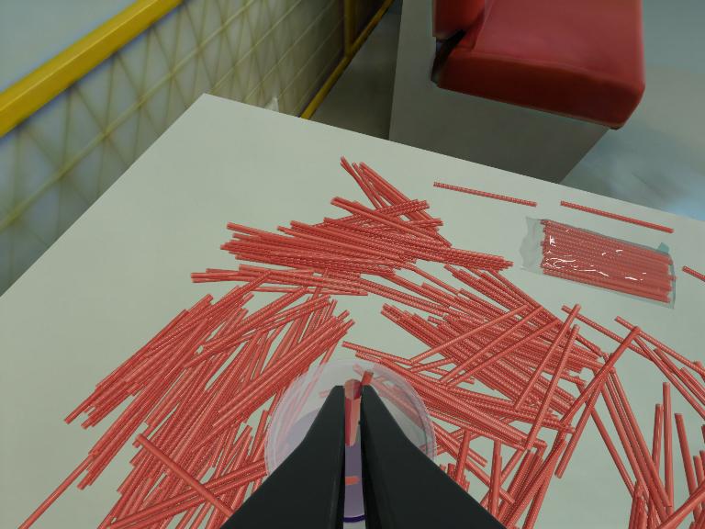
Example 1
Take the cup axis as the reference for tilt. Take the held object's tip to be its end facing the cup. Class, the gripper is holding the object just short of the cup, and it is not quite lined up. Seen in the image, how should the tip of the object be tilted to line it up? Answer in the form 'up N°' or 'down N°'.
down 3°

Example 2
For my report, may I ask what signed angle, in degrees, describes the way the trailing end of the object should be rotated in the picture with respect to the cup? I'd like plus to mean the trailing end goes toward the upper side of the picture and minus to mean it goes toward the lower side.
+3°

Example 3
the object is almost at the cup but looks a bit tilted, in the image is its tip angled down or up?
its tip is angled up.
